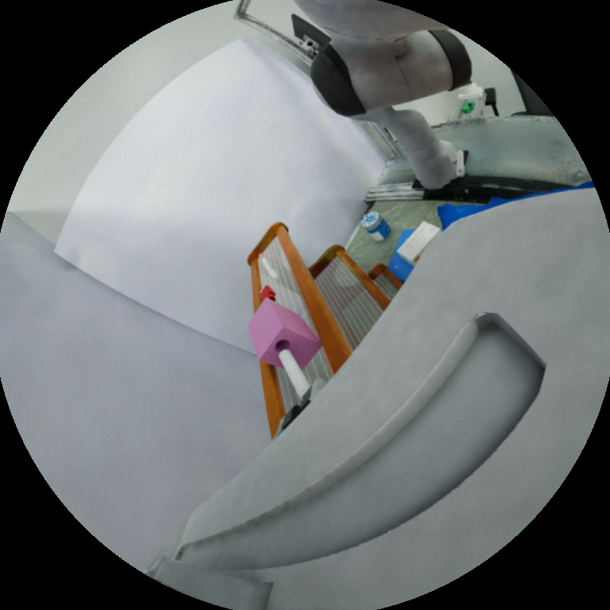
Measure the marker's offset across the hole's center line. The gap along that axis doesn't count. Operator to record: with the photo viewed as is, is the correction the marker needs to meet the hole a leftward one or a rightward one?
Rightward

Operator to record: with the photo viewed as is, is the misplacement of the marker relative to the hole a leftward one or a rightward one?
Leftward

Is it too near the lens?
No
